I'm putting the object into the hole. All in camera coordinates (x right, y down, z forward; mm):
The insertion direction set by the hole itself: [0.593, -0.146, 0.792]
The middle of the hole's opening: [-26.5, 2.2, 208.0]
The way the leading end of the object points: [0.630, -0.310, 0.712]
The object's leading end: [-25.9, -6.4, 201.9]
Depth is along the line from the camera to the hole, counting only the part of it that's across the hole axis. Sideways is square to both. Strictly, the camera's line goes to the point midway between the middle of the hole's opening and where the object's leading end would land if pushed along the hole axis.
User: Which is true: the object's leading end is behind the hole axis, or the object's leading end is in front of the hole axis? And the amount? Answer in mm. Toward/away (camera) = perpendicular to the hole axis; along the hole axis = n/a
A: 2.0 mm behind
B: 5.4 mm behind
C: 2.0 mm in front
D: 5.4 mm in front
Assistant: D
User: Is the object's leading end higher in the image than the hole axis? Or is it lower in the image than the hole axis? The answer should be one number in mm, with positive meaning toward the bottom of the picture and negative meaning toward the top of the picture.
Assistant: -8.5
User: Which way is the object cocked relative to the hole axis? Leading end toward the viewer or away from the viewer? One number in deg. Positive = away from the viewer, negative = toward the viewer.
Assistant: -6
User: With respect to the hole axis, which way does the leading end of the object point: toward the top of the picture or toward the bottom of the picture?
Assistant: up
